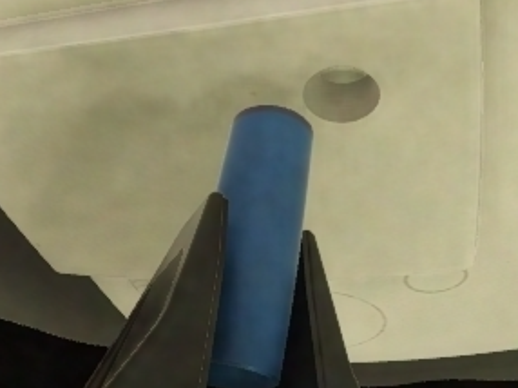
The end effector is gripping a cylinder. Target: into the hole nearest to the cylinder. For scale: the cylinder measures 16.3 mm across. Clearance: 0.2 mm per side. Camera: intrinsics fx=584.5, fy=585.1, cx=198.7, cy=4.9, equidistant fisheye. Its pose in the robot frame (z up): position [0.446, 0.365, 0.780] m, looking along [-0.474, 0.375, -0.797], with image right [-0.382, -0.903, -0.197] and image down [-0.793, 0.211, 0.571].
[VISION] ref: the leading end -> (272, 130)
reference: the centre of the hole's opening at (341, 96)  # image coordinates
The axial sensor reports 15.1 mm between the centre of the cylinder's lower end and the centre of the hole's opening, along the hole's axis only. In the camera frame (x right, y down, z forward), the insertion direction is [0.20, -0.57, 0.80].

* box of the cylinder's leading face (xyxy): [231, 103, 313, 156]
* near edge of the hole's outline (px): (344, 67)
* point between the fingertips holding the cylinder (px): (250, 233)
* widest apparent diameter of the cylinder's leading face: 83 px
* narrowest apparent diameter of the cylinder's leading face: 52 px
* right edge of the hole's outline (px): (379, 98)
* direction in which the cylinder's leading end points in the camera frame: [0.21, -0.62, 0.75]
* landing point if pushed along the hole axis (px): (279, 79)
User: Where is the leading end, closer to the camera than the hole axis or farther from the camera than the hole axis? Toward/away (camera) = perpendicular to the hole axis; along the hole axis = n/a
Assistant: closer
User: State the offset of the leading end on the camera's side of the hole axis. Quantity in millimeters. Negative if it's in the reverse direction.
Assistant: +3.8
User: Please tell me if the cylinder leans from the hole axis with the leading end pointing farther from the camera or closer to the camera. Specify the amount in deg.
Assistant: closer, 4 degrees
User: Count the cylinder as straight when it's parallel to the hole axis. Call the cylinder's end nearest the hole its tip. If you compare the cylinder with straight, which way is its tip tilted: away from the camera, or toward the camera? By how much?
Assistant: Toward the camera, 4 degrees
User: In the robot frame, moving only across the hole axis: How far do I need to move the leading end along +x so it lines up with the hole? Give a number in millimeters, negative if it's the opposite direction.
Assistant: -8.0
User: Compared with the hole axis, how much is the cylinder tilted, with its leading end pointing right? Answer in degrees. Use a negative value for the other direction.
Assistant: +1
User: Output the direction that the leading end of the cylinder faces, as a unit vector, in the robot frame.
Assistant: [0.05, -0.04, -1.00]
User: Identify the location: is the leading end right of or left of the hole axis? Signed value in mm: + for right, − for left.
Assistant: -13.6
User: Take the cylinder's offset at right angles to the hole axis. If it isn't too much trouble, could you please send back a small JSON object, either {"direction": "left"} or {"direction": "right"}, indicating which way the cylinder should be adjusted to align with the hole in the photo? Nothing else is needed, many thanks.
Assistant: {"direction": "right"}
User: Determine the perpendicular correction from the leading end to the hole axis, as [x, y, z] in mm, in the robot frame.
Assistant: [-8.0, -11.6, 0.0]
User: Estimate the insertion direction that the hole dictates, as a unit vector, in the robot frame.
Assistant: [0.00, 0.00, -1.00]
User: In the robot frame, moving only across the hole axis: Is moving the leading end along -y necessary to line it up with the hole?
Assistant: yes
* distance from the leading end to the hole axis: 14.1 mm
